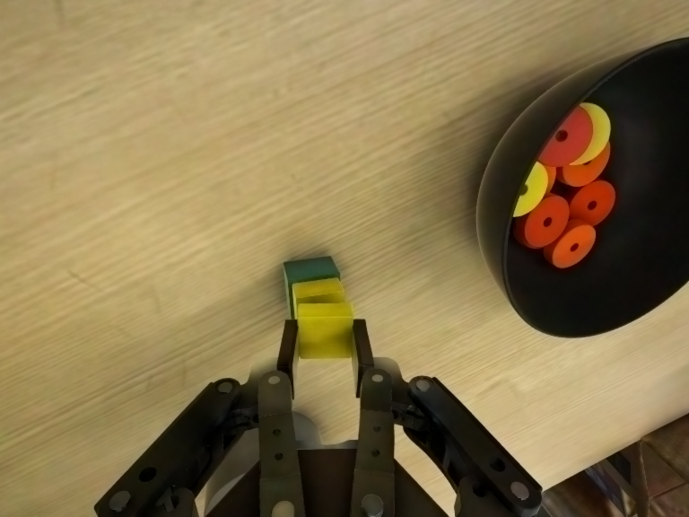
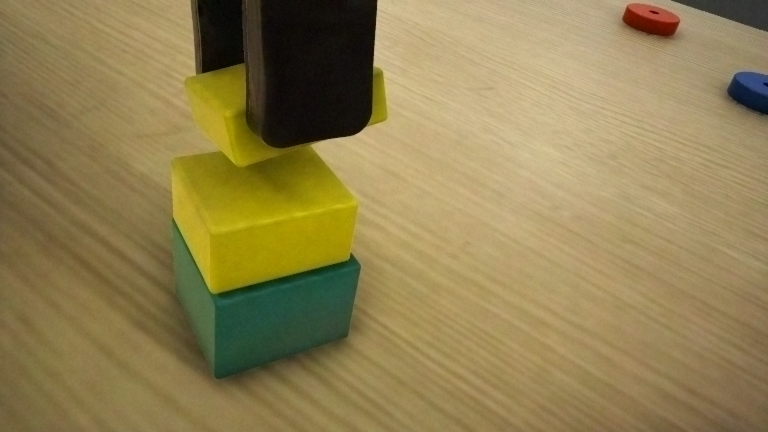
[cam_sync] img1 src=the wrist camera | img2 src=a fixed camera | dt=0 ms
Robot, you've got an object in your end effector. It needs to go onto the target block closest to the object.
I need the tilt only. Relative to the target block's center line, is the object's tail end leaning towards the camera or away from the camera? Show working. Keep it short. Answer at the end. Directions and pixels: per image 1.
Leading end at (325, 324)
10 mm back along its center line: (325, 338)
If it were straight, that would be at (329, 335)
The difference has a component of 1.7 px away from the camera
At about 1.49 px/mm, that's 1.7 / 1.49 = 1.1 mm
Its tail end leans asin(1.1 / 10) = 6° that way, so its leading end points towards the camera
So: away
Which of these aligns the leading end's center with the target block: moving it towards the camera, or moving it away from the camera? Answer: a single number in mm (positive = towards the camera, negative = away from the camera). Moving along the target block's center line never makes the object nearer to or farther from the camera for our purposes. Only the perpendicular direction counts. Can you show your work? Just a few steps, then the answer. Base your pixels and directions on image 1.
Image 1: leading end at (325, 324), target block at (321, 318)
Image 2: leading end at (289, 124), target block at (264, 178)
Let g be the gap along the axis, d the offset away from image 1's camera, and s the offset to the right in image 1
s ≈ 0.8 mm
In image 1 it looks 3.5 mm out along the axis: 0.61 g + 0.79 d = 3.5
In image 2 it looks 11.5 mm out along the axis: 0.83 g - 0.34 d - 0.44 s = 11.5
Solving: g = 12.2 mm, d = -5.0 mm
So: -5.0
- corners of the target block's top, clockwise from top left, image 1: (295, 298), (345, 290), (345, 336), (299, 344)
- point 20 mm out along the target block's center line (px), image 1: (329, 340)
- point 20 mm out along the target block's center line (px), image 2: (269, 93)
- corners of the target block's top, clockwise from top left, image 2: (168, 155), (306, 136), (362, 201), (211, 232)
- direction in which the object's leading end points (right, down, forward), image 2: [0.11, 0.86, 0.50]
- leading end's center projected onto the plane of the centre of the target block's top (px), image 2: (285, 173)
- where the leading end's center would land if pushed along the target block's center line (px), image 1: (320, 311)
